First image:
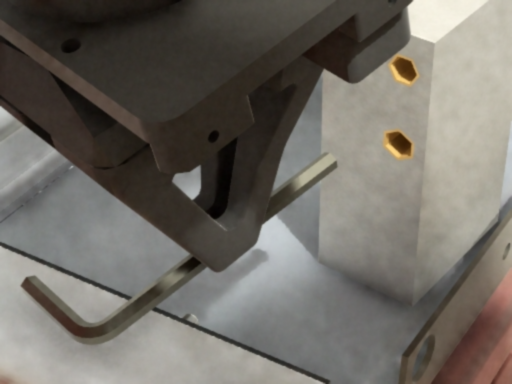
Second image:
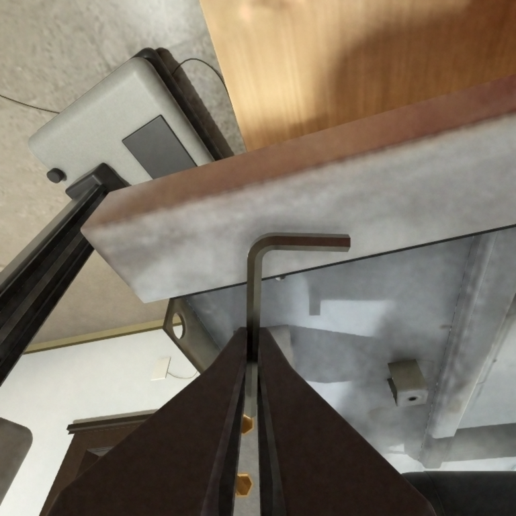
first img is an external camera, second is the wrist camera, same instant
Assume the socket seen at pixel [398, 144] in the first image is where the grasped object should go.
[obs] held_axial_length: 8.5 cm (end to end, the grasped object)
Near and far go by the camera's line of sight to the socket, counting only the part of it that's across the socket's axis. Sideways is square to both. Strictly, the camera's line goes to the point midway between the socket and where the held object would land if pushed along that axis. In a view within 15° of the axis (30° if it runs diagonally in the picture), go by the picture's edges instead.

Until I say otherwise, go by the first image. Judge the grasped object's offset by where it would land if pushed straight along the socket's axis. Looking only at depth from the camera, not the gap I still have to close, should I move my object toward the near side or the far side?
Toward the near side.
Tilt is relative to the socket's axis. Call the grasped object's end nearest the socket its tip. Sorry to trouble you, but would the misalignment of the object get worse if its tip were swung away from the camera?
No
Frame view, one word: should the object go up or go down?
down
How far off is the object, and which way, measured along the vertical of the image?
8.8 mm toward the top
